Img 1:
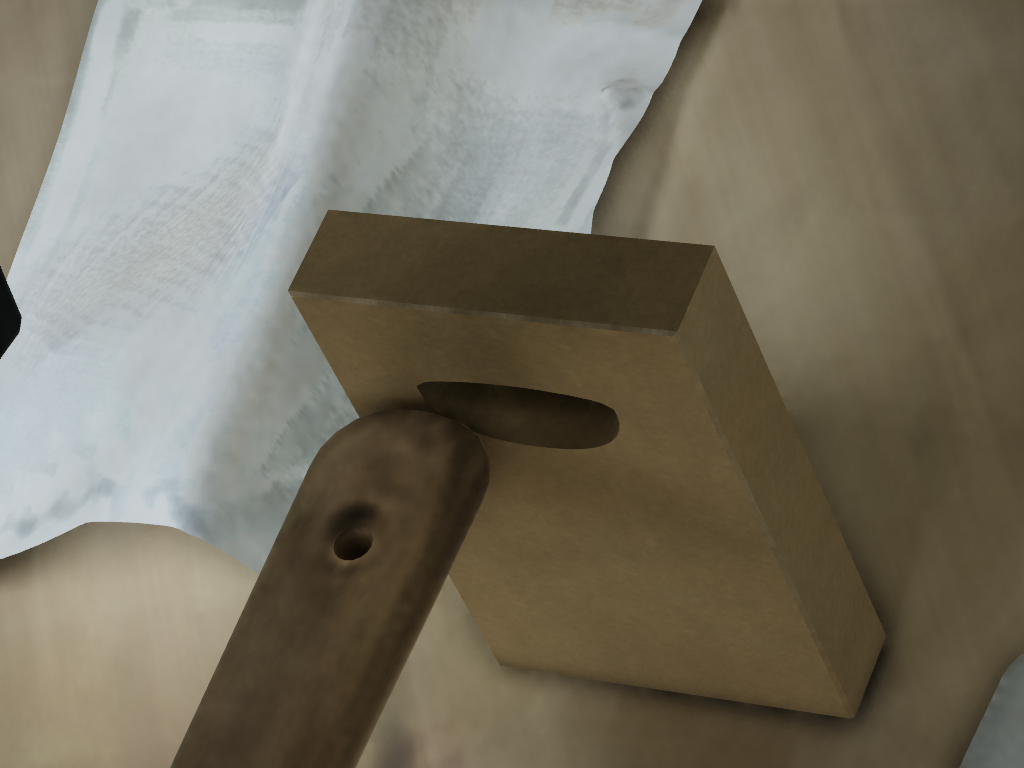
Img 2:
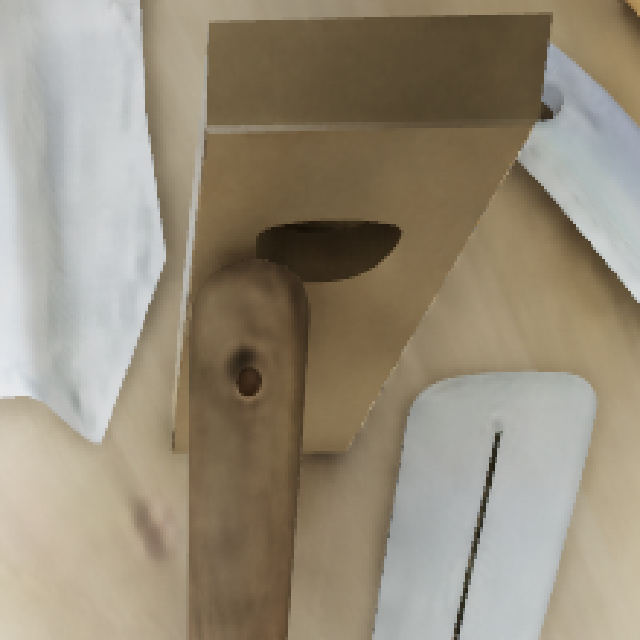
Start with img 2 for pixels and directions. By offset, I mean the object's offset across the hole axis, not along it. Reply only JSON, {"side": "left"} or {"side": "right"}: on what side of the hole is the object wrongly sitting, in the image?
{"side": "left"}
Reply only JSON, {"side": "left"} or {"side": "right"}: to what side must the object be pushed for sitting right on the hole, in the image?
{"side": "right"}
